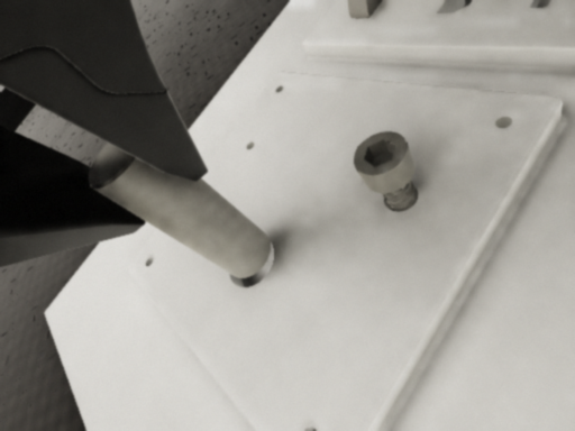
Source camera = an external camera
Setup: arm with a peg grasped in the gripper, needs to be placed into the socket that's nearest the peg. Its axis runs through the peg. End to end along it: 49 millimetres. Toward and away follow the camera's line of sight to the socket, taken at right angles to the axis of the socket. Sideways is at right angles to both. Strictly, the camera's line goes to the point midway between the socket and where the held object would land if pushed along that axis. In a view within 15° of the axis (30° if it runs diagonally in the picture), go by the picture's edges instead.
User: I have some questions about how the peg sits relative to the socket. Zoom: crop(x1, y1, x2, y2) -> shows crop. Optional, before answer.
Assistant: crop(0, 90, 300, 390)
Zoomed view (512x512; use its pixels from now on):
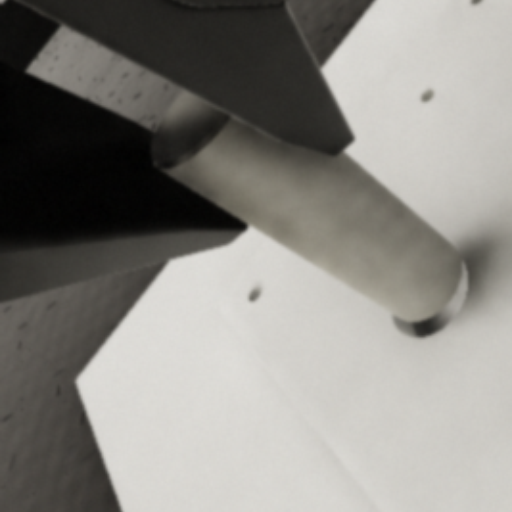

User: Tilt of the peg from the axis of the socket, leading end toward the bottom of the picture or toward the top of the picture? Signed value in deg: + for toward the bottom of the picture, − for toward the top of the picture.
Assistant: 1

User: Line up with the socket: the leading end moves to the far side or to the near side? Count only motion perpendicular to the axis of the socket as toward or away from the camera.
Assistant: Far side

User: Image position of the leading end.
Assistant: (426, 280)

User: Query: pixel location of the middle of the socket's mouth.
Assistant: (428, 292)

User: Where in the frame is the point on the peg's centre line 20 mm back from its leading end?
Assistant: (353, 227)

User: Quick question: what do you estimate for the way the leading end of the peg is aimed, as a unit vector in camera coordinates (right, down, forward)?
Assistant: [0.49, 0.50, 0.72]

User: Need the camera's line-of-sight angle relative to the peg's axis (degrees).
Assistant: 45

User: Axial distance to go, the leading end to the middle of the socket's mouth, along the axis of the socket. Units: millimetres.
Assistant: 4 mm

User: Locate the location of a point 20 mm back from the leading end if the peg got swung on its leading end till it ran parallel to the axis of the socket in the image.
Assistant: (352, 229)

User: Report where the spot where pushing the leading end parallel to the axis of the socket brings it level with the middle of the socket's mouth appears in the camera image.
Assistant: (438, 289)

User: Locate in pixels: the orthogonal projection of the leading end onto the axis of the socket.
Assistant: (415, 283)

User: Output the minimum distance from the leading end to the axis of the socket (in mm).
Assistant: 2
